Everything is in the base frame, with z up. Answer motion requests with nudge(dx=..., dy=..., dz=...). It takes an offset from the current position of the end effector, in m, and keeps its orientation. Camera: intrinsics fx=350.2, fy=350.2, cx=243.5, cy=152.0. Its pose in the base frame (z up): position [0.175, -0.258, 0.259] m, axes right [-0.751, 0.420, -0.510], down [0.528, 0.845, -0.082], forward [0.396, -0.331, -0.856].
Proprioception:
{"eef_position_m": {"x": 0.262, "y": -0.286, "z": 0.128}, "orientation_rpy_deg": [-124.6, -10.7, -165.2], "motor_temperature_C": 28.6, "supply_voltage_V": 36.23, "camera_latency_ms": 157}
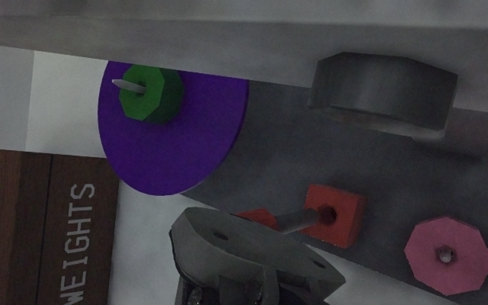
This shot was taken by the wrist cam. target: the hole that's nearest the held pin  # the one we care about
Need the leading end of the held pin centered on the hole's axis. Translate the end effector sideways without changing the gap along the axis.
nudge(dx=-0.002, dy=0.002, dz=0.000)

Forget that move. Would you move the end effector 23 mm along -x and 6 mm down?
nudge(dx=-0.023, dy=0.000, dz=-0.006)

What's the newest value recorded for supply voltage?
36.23 V
